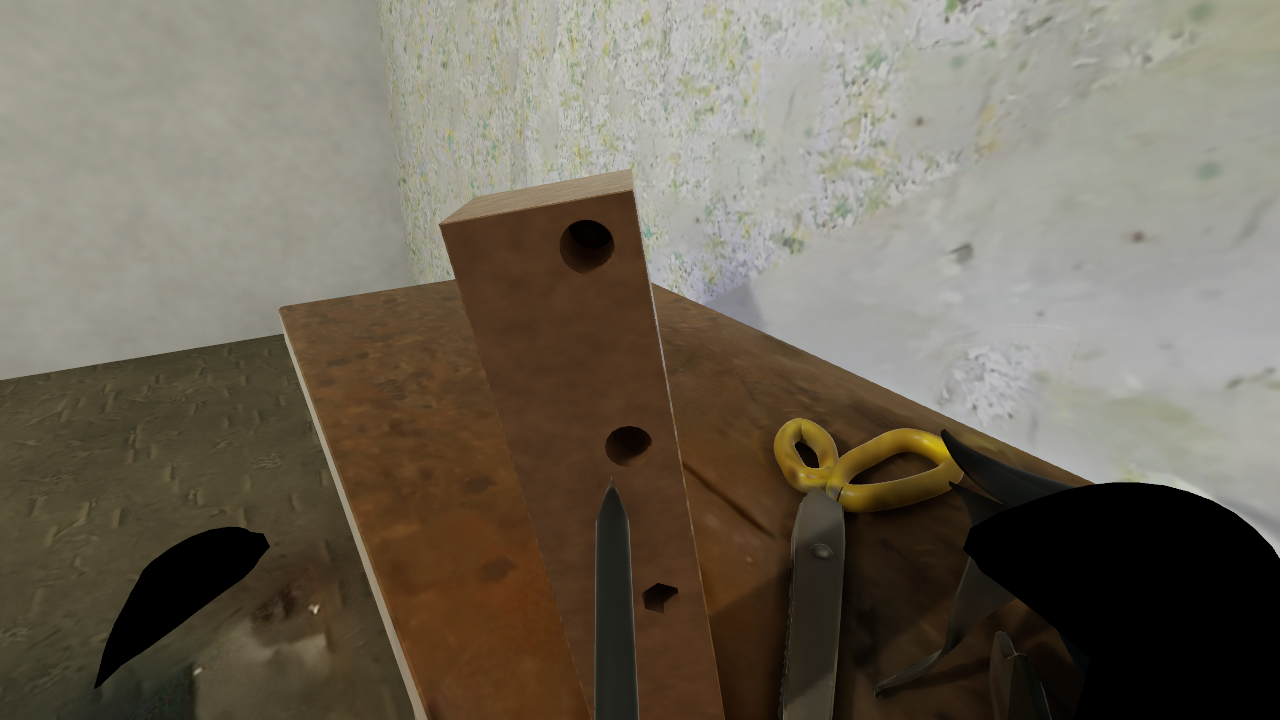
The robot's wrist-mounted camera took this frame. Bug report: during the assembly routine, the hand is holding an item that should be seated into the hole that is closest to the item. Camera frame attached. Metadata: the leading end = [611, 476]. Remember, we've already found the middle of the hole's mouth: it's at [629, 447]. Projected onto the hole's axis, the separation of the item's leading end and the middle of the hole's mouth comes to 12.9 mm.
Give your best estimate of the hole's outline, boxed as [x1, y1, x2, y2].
[605, 426, 653, 466]
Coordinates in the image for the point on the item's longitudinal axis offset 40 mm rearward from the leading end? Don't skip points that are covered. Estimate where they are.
[616, 672]
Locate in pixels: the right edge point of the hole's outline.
[653, 447]
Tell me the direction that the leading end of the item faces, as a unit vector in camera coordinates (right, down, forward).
[-0.06, -0.54, 0.84]
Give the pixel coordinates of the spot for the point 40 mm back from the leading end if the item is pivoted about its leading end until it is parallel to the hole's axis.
[605, 644]
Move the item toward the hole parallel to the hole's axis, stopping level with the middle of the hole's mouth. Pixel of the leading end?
[612, 441]
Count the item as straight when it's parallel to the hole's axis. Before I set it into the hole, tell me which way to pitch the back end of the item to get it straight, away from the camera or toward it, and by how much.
Toward the camera by 9°
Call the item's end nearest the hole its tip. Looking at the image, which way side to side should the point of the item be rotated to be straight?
Right
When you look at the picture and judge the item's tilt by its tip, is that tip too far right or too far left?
The tip is too far left.
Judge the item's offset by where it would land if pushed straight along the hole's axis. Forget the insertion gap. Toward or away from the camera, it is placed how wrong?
Too much toward the camera
